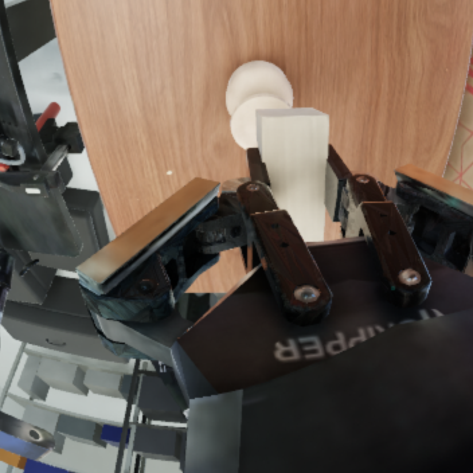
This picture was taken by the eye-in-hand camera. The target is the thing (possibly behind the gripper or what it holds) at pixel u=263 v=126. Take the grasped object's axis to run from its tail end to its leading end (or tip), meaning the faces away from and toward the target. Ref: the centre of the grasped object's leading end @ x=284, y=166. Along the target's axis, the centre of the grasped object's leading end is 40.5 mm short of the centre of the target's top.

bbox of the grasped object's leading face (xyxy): [255, 107, 312, 220]
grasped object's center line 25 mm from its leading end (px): x=292, y=182
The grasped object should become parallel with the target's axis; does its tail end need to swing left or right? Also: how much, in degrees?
left, 4.6°
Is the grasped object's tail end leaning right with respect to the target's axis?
yes
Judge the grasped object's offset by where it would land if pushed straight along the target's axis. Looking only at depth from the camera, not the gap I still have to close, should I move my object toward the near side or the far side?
Toward the near side.
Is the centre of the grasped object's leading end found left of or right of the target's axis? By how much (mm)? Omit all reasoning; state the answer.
right, 8 mm
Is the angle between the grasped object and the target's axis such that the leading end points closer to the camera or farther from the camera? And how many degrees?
farther, 18.7°
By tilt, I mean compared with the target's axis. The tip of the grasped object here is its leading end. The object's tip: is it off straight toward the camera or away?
Away, by 18.7°.
